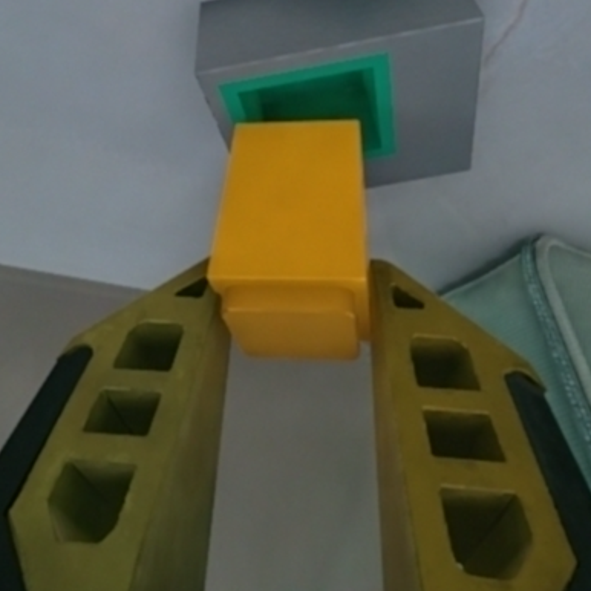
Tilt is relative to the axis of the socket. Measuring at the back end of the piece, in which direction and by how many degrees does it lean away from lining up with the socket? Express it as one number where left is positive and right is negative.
+9.0°

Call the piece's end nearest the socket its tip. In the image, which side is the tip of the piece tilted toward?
Right

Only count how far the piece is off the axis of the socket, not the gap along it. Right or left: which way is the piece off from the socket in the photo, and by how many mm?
Left, 4.5 mm

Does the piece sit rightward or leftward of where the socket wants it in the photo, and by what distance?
Leftward, 4.5 mm

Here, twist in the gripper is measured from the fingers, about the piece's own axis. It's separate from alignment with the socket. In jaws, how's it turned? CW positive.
-5.2°

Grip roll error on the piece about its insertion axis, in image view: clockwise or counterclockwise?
counterclockwise

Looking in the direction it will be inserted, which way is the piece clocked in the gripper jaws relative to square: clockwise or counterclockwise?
Counterclockwise

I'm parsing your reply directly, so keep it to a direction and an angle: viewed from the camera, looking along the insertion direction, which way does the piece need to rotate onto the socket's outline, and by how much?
counterclockwise 2.4°

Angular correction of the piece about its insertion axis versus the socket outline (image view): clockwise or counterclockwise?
counterclockwise

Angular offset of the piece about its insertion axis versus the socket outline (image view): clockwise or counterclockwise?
clockwise

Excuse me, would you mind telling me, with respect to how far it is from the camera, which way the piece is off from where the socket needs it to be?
Too far from the camera
